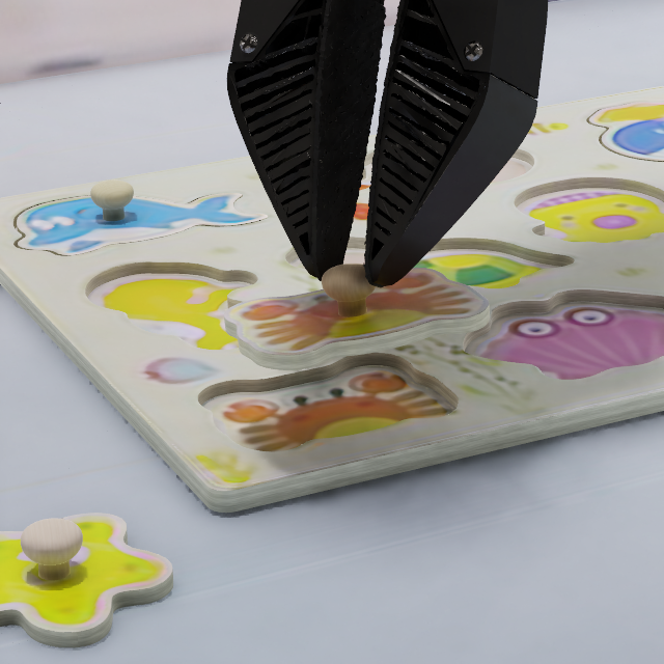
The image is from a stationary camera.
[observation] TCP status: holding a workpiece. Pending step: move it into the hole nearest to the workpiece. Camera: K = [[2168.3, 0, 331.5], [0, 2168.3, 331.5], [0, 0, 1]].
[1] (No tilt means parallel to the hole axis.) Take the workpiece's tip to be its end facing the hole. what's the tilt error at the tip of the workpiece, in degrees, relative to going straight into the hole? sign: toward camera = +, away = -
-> +3.1°
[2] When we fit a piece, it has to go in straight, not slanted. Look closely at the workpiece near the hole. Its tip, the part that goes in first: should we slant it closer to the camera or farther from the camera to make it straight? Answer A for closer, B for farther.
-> B
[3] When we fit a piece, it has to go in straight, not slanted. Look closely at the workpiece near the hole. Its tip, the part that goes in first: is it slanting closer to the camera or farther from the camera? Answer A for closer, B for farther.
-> A
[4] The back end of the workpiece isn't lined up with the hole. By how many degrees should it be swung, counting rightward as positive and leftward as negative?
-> +4.0°
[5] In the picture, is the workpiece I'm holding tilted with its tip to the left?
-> No
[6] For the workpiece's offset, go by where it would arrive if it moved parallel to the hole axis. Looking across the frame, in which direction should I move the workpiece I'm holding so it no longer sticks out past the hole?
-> To the left.
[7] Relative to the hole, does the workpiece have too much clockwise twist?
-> Yes.
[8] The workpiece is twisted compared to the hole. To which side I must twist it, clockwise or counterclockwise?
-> Counterclockwise
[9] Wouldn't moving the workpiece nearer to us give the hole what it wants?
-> No
